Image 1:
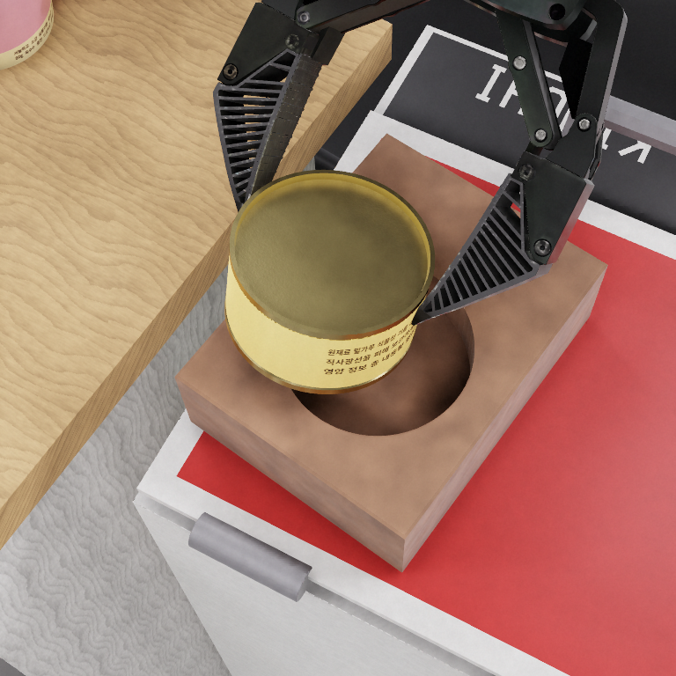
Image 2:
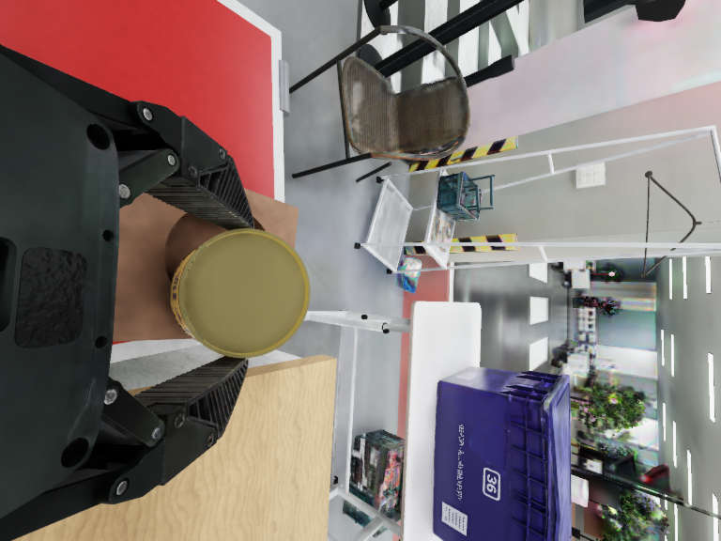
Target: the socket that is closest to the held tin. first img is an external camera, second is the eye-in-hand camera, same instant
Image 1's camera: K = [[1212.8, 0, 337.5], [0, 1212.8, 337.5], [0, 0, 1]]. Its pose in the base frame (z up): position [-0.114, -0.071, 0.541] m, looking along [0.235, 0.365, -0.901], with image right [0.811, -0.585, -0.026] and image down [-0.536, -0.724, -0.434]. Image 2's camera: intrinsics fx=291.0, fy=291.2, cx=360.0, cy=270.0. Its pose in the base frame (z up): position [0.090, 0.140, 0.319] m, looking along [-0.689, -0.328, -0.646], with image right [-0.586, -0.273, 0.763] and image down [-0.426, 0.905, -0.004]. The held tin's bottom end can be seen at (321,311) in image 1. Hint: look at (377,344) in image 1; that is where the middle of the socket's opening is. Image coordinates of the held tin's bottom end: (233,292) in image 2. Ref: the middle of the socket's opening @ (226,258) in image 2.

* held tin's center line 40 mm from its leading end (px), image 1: (333,248)
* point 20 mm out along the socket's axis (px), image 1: (377,321)
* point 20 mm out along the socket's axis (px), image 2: (240,257)
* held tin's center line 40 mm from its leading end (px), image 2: (253,292)
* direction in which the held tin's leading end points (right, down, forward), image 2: [-0.63, 0.07, 0.78]
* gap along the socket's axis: 8.2 mm
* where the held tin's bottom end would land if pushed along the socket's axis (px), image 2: (228,292)
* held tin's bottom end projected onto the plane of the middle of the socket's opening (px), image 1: (321,320)
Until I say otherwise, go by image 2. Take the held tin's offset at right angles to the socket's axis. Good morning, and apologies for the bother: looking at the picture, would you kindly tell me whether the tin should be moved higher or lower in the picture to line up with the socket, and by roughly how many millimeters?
Higher, by 24.0 mm
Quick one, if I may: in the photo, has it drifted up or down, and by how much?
Down, 24.0 mm
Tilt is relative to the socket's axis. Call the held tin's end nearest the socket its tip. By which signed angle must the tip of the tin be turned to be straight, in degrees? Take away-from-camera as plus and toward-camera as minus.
-11°
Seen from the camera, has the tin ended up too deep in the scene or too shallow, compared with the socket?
Too deep
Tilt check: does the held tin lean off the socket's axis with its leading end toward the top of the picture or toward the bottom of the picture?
down
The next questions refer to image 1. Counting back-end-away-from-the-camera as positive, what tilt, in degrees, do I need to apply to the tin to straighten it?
-7 degrees
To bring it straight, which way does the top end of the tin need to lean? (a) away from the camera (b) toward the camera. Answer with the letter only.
b
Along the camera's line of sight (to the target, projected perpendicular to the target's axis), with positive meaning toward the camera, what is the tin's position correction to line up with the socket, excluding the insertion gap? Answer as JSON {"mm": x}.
{"mm": 11.3}
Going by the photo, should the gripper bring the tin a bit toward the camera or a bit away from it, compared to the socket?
A bit toward the camera, 11.3 mm.
